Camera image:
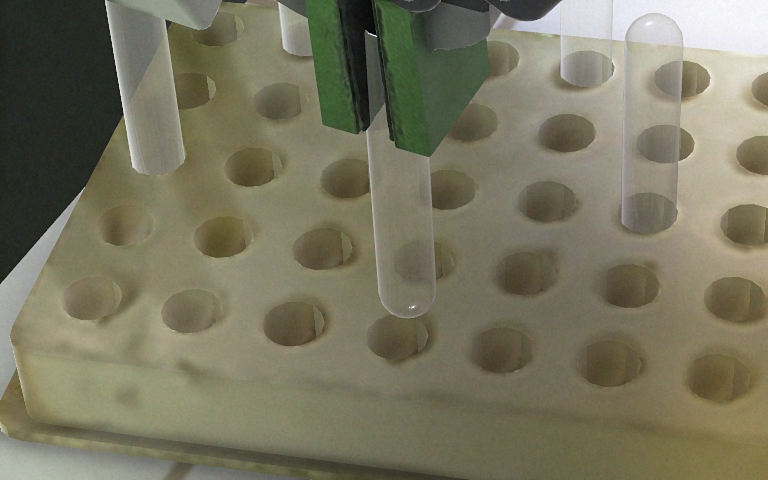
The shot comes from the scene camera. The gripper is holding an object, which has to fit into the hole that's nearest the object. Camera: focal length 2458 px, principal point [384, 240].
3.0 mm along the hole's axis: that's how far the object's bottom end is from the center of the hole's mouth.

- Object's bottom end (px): [408, 310]
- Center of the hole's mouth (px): [396, 336]
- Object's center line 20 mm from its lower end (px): [403, 235]
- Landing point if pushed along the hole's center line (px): [409, 320]
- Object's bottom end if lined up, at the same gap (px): [396, 326]
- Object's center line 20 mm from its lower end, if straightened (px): [404, 237]
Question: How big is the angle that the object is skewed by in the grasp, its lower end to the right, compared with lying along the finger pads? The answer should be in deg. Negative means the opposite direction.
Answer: +1
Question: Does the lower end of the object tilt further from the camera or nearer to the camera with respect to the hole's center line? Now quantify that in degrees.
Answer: Nearer, 2°
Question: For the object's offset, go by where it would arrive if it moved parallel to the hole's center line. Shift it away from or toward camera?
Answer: Toward
